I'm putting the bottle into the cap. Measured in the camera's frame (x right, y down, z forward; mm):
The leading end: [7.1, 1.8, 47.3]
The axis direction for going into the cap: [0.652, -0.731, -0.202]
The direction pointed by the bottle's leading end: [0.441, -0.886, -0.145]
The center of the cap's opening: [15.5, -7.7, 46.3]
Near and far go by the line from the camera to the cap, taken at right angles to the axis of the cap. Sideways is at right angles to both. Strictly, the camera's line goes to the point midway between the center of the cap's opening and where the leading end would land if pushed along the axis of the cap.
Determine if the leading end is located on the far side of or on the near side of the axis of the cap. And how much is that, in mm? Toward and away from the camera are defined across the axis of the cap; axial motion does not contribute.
1.5 mm to the near side
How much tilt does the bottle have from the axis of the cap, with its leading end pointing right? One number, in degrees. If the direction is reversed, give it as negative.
-15
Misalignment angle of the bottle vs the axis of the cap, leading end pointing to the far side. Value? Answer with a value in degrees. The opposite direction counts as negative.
1
